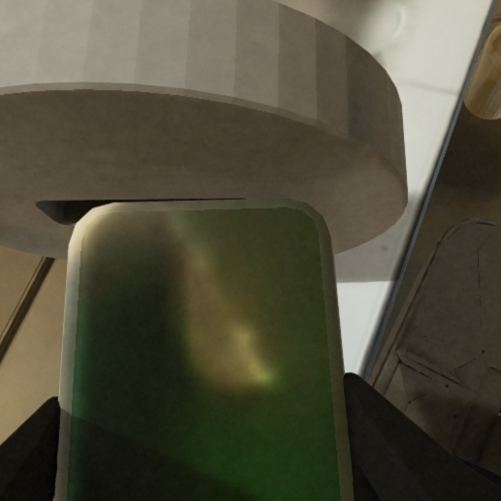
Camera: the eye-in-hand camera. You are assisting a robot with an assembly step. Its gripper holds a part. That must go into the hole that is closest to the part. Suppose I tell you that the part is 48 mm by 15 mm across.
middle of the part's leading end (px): (201, 208)
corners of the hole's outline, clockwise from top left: (29, 200), (257, 197), (263, 224), (59, 225)
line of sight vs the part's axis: 70.1 deg
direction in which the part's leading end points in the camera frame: [-0.03, -0.93, 0.37]
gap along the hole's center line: 7.0 mm
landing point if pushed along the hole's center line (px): (203, 175)

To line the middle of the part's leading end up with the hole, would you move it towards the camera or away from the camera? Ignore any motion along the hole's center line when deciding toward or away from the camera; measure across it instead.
away

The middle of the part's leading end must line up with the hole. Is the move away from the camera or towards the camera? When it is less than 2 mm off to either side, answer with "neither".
away

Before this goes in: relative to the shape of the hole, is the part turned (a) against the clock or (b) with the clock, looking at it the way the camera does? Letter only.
b

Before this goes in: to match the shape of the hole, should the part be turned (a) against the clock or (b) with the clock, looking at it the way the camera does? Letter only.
a

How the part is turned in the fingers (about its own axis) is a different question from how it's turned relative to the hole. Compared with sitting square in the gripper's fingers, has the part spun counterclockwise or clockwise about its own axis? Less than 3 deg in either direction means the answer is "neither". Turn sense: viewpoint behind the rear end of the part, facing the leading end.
neither

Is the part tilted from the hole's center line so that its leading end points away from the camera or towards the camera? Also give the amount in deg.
1.0 deg away

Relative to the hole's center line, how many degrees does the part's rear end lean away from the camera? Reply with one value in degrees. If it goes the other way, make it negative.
-1.0

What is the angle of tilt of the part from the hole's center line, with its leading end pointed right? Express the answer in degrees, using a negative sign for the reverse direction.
-3.6
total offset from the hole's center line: 27.7 mm
